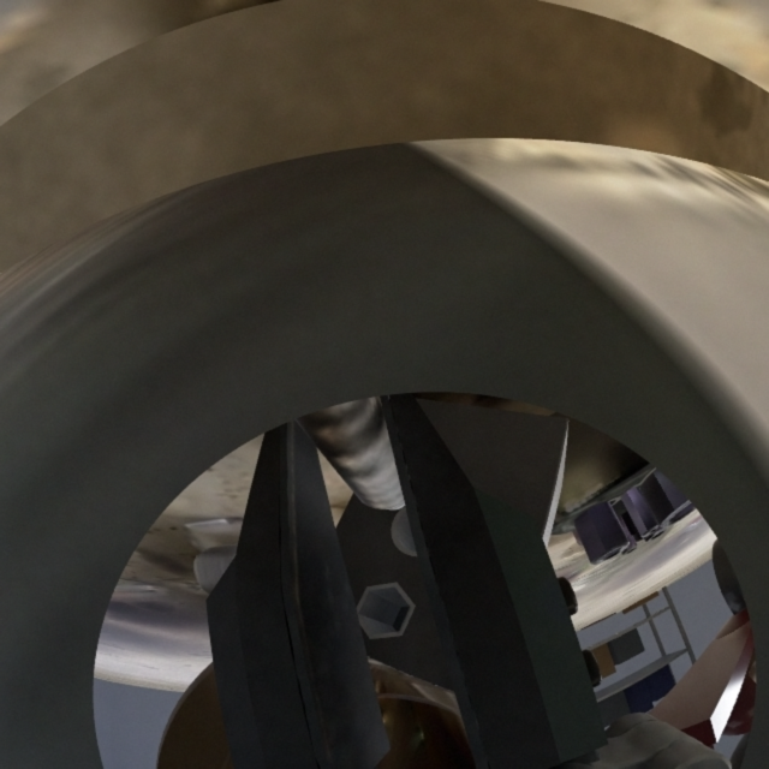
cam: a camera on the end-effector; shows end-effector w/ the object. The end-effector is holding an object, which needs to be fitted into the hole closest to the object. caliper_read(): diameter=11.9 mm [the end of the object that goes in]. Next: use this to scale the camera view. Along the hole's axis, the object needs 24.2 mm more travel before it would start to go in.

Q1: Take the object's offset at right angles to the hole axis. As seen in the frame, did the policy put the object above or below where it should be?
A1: Below

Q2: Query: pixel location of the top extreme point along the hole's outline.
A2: (419, 504)

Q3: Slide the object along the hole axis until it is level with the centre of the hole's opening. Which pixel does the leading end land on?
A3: (424, 535)

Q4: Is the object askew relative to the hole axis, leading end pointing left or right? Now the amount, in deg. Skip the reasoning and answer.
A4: left, 1.4°

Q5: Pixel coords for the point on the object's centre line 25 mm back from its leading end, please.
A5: (351, 429)

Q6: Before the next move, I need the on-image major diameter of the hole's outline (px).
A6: 52 px

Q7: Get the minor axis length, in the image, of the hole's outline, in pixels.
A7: 46 px

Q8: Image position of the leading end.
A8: (396, 498)

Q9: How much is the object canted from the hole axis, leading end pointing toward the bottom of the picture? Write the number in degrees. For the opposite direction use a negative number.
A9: 0.5

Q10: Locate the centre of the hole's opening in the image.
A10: (420, 527)
